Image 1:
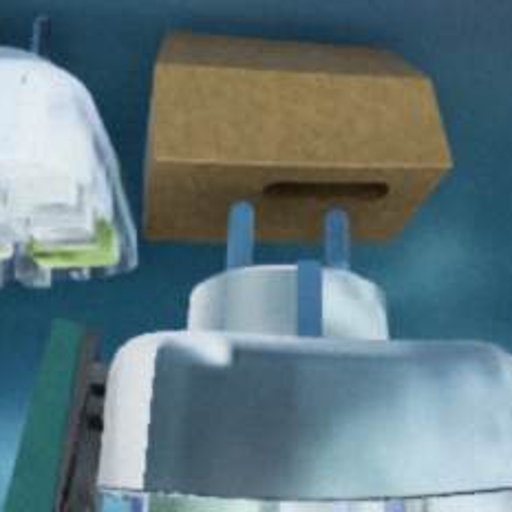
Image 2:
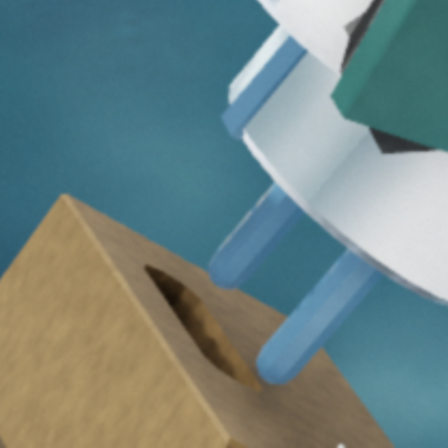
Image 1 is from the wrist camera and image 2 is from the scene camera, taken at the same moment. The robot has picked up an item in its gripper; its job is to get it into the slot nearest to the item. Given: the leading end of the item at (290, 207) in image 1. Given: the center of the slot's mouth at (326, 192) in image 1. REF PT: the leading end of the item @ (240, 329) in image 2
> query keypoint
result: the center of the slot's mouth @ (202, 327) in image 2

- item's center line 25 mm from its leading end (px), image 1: (288, 326)
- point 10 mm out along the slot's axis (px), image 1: (332, 236)
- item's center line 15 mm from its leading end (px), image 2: (328, 227)
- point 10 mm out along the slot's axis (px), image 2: (254, 254)
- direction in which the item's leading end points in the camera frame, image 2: [-0.63, 0.74, 0.22]
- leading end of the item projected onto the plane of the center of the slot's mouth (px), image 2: (220, 357)
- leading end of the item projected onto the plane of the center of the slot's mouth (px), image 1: (288, 190)

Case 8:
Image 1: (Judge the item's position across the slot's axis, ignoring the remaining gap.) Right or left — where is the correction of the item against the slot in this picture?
Right

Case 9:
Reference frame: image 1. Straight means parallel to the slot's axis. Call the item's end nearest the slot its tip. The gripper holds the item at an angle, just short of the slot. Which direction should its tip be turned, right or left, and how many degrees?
Left, 6 degrees

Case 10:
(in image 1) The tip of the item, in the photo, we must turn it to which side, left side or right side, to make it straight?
left

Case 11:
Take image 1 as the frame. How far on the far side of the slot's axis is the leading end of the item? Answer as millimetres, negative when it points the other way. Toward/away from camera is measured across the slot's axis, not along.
-3

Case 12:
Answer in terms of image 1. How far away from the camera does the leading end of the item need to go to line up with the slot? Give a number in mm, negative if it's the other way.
3
